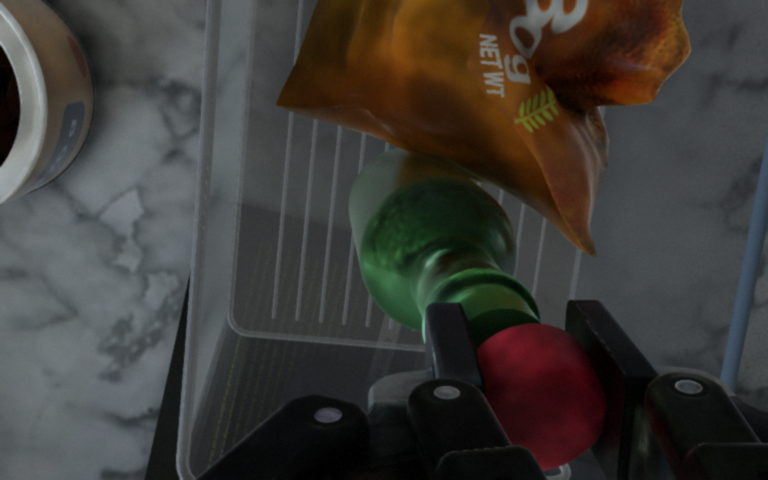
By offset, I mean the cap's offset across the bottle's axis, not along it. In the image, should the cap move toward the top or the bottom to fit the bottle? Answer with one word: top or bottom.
top

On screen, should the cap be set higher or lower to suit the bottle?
higher

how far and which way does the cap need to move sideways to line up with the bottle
3.7 mm left

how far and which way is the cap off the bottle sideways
3.7 mm right

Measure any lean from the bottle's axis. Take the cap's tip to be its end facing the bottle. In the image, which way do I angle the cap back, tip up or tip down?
Tip down

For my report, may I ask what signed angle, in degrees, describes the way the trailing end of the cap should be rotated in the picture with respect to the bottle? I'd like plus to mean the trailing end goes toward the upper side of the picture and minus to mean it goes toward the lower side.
+14°

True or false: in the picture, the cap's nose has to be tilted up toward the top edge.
False
